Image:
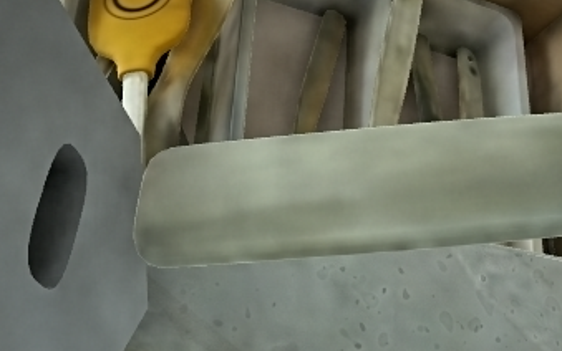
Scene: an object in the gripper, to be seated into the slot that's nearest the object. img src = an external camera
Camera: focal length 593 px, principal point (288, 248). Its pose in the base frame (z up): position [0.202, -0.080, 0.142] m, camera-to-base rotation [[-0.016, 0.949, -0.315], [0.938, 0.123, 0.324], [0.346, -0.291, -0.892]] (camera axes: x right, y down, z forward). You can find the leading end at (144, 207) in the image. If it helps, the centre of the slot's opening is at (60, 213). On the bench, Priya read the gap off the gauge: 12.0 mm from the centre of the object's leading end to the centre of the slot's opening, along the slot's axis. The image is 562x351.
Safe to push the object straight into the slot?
Yes. It's lined up and straight, so slide it straight in.

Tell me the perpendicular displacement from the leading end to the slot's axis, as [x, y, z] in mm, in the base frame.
[0.3, -0.2, 0.3]

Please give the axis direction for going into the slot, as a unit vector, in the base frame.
[0.00, -0.86, -0.52]

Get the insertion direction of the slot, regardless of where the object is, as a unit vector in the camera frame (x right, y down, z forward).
[-0.98, 0.04, 0.18]

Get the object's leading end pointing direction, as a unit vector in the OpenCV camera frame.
[-0.98, 0.07, 0.18]

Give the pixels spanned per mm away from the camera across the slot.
4.1

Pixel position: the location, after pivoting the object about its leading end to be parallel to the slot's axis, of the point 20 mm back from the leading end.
(292, 198)

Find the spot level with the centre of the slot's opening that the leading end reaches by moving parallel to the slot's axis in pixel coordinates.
(61, 212)
